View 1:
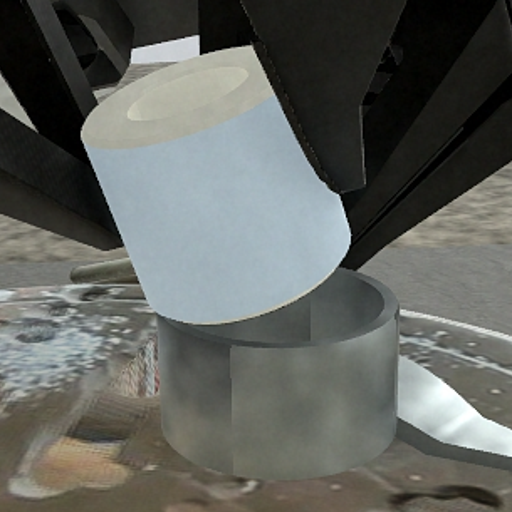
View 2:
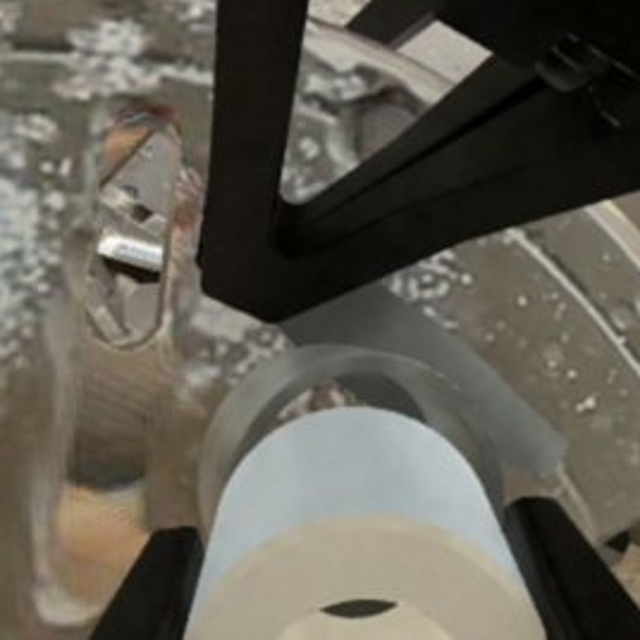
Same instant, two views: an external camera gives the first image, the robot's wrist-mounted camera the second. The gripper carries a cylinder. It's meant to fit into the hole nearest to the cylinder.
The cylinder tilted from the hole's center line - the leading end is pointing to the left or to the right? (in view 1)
right

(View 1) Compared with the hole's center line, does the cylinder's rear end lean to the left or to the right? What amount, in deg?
16 degrees left

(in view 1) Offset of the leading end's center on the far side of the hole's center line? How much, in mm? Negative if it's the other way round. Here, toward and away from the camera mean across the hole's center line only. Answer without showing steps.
-1.6

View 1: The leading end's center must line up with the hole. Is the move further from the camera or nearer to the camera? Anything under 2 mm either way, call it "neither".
neither

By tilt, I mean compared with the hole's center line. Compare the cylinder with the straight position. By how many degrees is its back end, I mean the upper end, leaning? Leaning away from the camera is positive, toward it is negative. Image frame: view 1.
-8°

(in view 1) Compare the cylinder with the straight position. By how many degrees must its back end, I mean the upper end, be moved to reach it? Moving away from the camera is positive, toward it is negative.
+8°
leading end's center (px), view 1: [249, 269]
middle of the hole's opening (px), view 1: [276, 300]
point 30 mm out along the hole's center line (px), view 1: [275, 122]
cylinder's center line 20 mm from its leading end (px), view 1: [210, 161]
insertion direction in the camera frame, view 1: [0.04, 0.95, 0.31]
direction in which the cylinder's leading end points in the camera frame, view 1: [0.33, 0.86, 0.40]
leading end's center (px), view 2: [353, 538]
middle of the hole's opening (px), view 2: [369, 506]
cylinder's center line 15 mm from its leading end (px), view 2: [358, 603]
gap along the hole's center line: 6.0 mm
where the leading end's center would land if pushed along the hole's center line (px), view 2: [340, 526]
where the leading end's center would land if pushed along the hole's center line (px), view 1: [249, 303]
